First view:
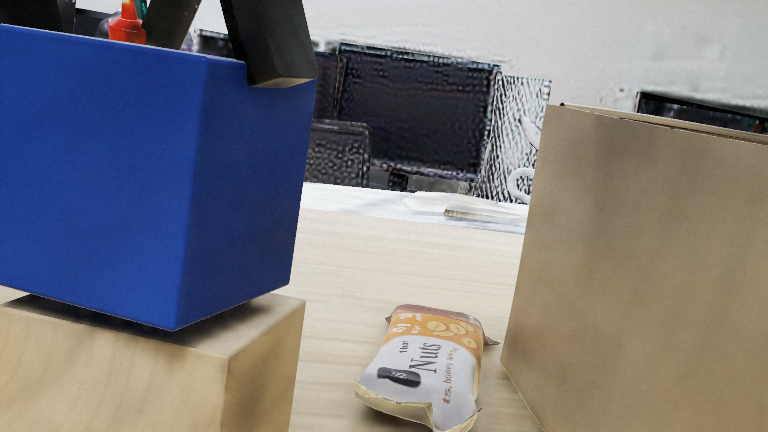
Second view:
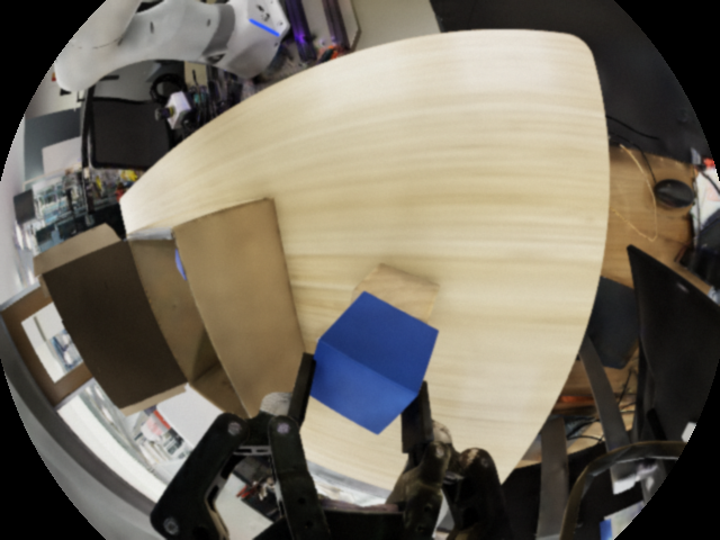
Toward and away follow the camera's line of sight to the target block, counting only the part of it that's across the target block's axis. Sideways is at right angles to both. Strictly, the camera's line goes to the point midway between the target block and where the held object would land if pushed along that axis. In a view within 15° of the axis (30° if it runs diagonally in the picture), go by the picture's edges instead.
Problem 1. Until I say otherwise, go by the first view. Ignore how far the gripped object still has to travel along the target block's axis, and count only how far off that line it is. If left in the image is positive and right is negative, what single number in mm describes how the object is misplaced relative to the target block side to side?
+6.6 mm
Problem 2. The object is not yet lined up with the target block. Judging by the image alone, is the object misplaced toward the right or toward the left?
Toward the left
